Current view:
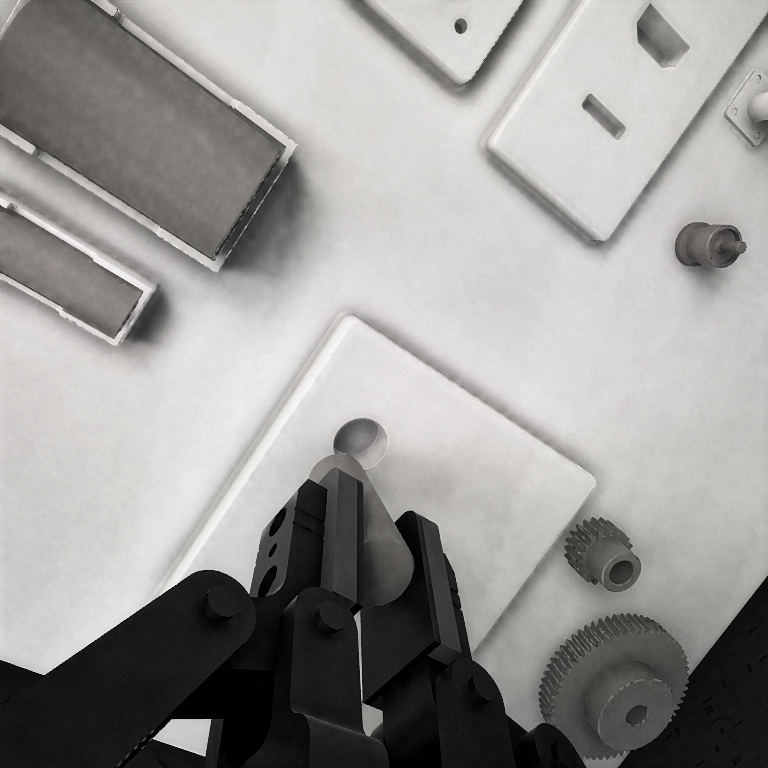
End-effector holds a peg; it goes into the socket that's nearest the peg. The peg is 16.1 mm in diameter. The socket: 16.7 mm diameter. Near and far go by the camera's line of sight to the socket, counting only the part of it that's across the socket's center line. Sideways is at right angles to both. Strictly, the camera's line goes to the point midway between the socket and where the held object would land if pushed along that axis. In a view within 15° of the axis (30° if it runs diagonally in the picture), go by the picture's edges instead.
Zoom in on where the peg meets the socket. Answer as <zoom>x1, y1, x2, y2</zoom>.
<zoom>200, 390, 440, 630</zoom>
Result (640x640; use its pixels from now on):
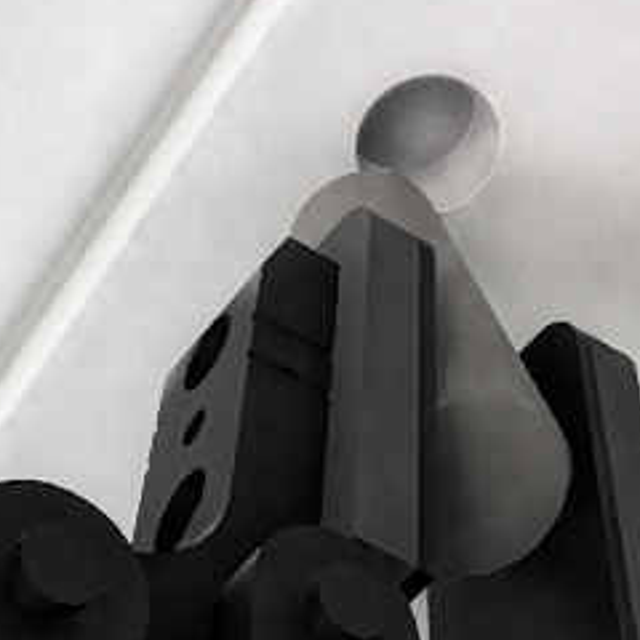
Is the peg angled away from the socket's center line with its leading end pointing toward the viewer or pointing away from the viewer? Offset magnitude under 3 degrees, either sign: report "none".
none
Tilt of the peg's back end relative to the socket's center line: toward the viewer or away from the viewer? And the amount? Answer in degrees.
Toward, 1.3 degrees
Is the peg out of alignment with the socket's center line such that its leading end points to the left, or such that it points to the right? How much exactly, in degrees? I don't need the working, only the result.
Left, 1.1 degrees
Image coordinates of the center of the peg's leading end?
[364, 242]
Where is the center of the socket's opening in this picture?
[429, 145]
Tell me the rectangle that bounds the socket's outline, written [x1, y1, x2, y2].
[356, 76, 499, 213]
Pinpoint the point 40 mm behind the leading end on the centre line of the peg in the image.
[446, 430]
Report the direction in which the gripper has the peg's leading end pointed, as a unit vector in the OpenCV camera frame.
[-0.24, -0.23, 0.94]
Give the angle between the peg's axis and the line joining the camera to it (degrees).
24.5 degrees
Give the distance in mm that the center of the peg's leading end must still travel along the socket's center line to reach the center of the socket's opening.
17.1 mm
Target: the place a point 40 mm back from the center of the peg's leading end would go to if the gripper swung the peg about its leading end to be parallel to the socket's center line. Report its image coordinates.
[442, 443]
